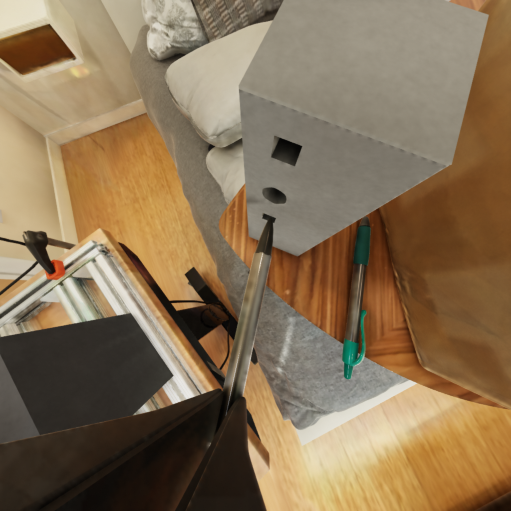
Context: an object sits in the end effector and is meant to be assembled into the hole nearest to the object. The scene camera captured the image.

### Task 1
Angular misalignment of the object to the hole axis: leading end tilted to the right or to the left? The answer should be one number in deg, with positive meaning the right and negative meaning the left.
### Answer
-9.7
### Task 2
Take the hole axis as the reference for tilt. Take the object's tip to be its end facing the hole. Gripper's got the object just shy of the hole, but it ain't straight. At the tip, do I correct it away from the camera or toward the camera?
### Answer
Toward
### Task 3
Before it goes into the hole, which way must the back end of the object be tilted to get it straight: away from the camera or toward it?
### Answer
The back end must be tilted 3.4° away from the camera.
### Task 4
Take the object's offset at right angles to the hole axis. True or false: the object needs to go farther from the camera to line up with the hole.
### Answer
False
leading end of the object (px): [270, 218]
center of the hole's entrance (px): [274, 196]
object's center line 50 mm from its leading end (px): [247, 325]
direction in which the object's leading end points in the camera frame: [0.22, -0.95, 0.21]
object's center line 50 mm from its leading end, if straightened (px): [228, 318]
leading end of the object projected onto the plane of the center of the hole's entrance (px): [275, 206]
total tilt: 10.3°
